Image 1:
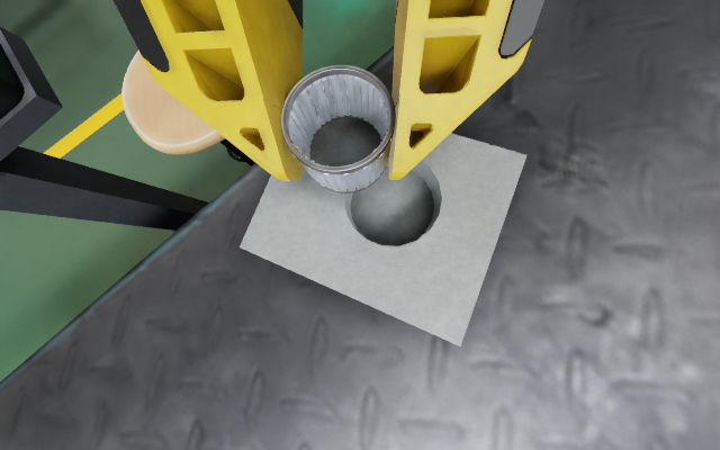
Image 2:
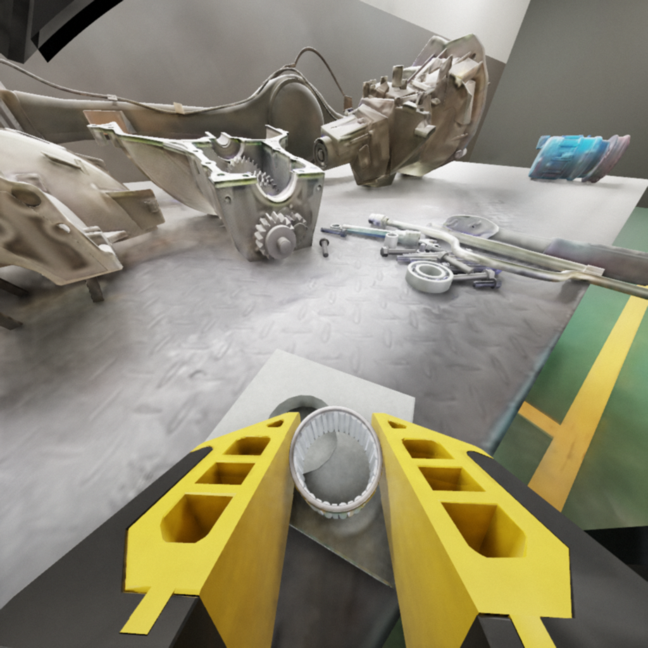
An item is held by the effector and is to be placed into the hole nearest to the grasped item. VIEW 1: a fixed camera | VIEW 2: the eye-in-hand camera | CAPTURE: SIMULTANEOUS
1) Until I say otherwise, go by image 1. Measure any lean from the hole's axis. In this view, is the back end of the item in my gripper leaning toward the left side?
No

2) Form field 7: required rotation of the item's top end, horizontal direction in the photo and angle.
Left, 4°

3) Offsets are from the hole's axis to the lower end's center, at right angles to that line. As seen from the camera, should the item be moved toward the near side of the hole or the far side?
near

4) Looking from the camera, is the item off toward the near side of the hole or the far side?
Far side

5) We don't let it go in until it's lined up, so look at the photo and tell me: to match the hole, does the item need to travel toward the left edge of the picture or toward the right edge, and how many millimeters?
Toward the right edge, 12.3 mm
